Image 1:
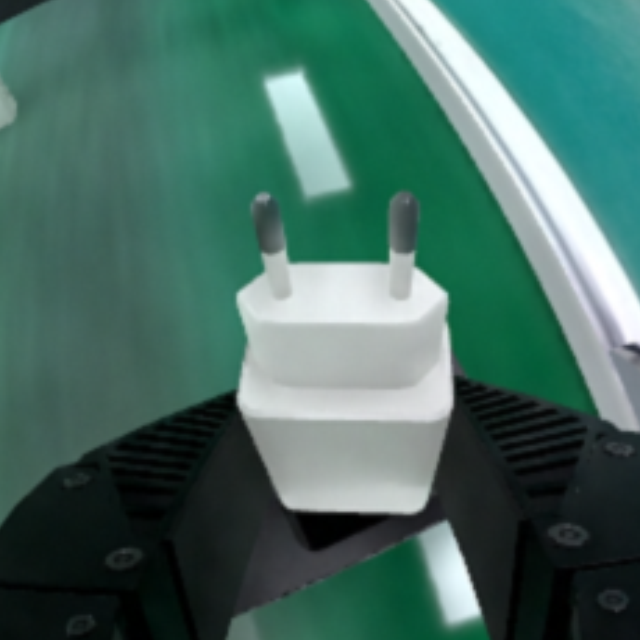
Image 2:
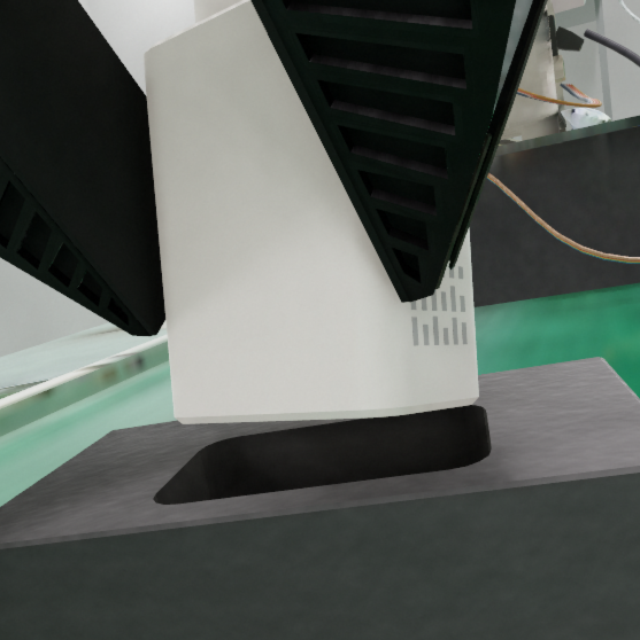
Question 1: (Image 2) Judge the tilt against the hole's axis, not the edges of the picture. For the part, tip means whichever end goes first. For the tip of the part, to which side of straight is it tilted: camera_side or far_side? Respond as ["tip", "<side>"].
["tip", "camera_side"]
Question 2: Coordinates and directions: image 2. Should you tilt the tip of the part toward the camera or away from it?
away
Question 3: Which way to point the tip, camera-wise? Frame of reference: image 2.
Away from the camera.
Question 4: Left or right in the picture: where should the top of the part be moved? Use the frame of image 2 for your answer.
Left
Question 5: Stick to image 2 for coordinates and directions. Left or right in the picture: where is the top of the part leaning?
Right
